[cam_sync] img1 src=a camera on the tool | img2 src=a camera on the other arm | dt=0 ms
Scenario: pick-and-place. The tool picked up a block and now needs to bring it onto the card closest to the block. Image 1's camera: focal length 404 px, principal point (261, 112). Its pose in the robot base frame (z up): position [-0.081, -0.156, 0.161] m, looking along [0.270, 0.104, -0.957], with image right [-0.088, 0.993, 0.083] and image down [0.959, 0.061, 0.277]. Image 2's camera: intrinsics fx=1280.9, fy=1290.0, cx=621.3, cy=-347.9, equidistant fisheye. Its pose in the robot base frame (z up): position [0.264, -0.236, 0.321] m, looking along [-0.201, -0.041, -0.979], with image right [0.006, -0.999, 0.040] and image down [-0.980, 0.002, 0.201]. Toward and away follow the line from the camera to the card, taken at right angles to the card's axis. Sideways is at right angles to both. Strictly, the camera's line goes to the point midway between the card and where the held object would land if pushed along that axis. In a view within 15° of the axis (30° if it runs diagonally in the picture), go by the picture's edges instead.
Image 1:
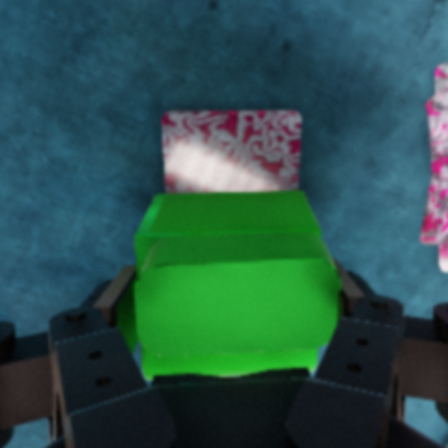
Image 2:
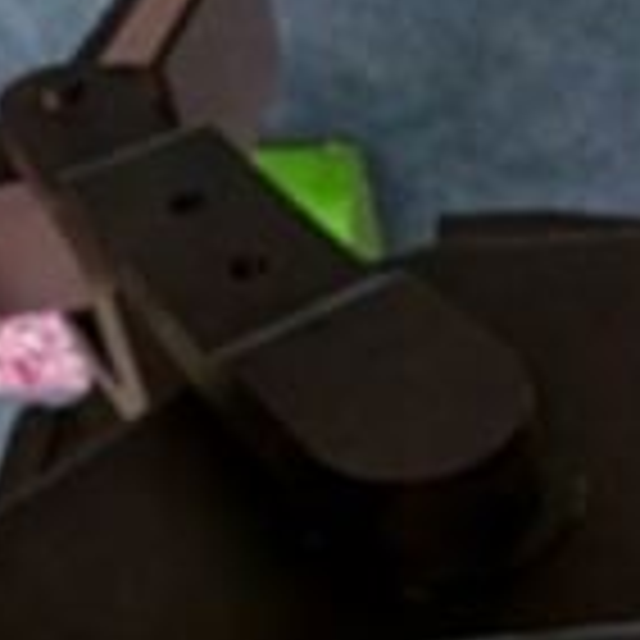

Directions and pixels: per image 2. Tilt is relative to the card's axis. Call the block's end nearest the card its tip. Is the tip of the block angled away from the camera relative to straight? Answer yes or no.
no
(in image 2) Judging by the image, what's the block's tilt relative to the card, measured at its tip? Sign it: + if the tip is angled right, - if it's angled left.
-4°
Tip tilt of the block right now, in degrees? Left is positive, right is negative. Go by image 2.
+4°
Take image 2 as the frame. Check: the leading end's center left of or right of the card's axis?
left
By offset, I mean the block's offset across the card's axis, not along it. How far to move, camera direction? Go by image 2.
19.1 mm away from the camera.
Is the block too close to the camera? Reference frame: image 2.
Yes.
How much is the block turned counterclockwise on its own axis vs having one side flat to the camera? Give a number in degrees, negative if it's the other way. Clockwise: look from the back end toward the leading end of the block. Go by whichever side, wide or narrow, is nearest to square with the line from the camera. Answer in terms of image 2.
21
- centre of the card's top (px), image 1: (232, 206)
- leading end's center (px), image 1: (231, 261)
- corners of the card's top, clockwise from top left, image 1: (160, 110), (302, 109), (293, 288), (170, 293)
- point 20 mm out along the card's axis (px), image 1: (233, 232)
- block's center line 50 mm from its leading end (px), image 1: (230, 349)
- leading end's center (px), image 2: (277, 229)
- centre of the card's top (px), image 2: (293, 261)
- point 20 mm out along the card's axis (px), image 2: (281, 301)
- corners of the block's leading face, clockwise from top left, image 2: (154, 150), (358, 146), (395, 298), (207, 300)
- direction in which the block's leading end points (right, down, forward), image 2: [-0.07, -0.31, 0.95]
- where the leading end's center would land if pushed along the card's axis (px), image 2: (283, 209)
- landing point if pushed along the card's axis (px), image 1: (231, 247)
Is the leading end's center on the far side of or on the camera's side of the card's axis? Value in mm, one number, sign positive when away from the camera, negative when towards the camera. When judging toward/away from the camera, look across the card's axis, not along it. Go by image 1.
20.4
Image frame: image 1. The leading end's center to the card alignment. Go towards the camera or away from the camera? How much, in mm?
towards, 20.4 mm
